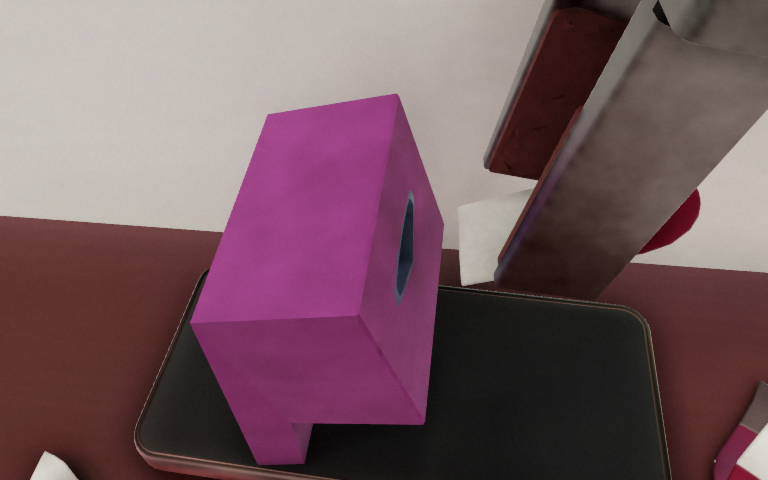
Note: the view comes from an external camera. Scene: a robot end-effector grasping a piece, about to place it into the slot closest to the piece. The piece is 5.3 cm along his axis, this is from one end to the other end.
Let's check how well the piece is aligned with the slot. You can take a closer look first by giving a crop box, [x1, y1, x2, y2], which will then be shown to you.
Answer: [348, 20, 768, 440]
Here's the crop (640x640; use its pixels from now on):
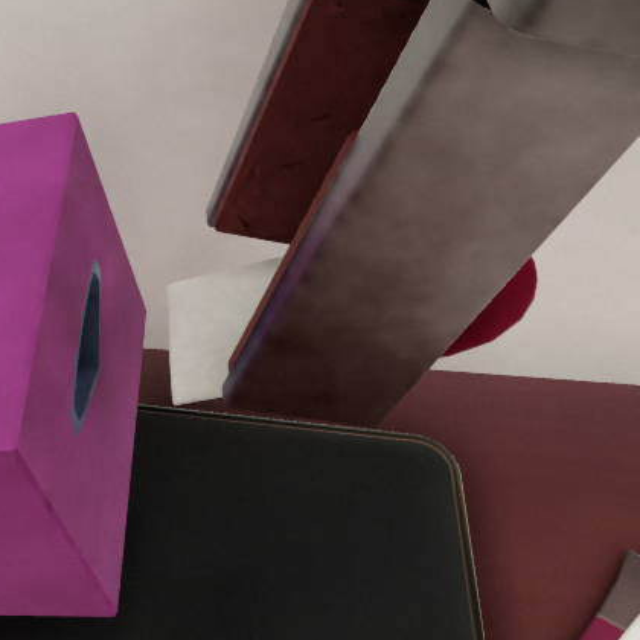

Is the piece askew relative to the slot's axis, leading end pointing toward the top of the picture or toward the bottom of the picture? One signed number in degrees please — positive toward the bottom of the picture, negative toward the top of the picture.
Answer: +7.2

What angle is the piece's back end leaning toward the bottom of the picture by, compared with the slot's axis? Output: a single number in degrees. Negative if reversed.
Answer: -7.2

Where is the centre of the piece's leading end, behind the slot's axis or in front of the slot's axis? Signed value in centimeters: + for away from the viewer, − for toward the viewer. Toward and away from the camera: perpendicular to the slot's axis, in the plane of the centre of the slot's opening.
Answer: 0.0

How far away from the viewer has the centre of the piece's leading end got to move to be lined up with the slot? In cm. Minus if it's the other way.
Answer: 0.0
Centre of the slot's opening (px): [90, 348]
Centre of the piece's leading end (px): [171, 344]
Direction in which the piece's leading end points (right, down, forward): [-0.93, 0.20, 0.31]
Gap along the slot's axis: 1.3 cm
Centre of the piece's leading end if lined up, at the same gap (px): [171, 342]
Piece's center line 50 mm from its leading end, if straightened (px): [517, 317]
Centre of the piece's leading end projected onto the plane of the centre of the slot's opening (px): [90, 350]
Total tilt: 7.2°
